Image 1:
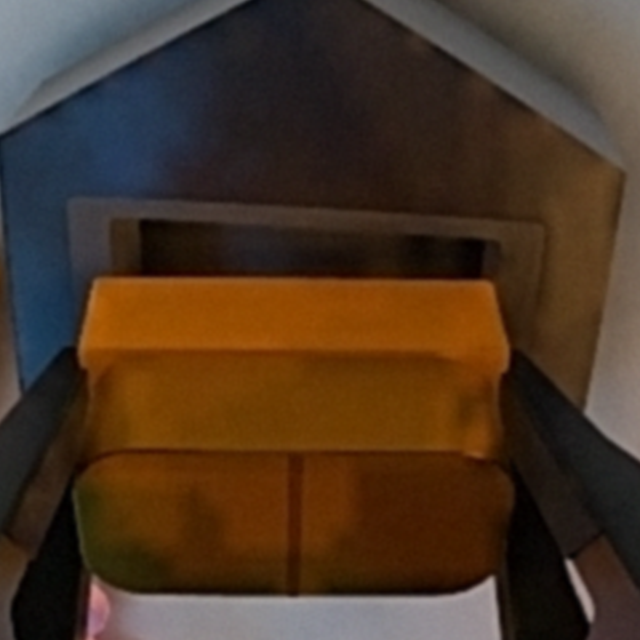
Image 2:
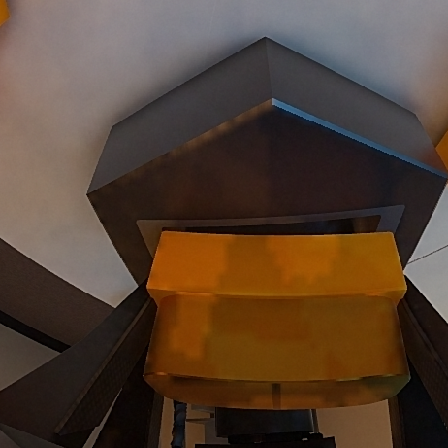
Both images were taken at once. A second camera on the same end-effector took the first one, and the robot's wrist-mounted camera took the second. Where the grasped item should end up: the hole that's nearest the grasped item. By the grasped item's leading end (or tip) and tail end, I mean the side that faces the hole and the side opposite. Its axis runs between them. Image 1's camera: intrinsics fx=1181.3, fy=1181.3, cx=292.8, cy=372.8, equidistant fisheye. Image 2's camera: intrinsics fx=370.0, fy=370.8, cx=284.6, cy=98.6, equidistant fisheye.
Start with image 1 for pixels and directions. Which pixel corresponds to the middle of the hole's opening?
(300, 314)
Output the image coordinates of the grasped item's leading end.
(292, 357)
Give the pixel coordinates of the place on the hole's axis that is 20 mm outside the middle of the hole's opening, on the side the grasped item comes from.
(290, 378)
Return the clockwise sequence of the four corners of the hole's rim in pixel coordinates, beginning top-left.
(108, 217), (501, 240), (480, 406), (117, 382)
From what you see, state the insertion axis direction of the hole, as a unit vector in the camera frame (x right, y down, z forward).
[0.08, -0.53, 0.84]
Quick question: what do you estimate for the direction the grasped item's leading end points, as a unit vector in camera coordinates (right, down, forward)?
[-0.01, -0.61, 0.79]
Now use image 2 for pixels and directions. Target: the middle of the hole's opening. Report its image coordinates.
(273, 253)
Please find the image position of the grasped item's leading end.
(277, 267)
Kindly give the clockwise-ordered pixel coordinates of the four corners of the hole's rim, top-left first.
(160, 227), (382, 214), (362, 267), (181, 279)
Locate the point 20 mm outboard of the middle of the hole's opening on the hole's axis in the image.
(278, 311)
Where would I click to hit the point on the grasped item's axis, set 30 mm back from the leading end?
(276, 363)
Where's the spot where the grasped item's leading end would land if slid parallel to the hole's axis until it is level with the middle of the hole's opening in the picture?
(275, 246)
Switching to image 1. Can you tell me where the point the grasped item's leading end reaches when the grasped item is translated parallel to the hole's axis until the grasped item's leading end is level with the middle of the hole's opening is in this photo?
(295, 334)
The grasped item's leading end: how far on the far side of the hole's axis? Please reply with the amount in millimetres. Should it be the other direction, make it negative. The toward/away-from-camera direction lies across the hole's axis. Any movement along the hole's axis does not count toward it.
4.0
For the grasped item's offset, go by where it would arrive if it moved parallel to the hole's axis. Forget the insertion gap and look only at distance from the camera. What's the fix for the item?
Move it toward the camera.
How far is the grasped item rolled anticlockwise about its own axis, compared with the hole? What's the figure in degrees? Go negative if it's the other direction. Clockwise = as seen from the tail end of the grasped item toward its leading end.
0
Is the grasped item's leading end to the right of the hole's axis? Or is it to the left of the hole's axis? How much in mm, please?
Left, 0.2 mm
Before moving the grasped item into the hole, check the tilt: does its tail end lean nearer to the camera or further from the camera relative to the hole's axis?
Further
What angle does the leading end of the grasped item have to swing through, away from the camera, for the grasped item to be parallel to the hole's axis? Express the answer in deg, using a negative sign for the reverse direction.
5
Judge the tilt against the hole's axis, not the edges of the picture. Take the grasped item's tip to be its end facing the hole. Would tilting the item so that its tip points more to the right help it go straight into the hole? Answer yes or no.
yes
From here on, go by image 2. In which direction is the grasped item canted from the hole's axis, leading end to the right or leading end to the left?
Right
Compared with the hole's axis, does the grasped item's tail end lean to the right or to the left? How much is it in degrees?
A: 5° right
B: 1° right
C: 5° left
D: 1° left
C
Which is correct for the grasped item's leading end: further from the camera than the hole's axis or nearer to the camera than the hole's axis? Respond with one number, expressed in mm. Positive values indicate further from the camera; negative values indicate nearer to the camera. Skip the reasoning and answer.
-3.9
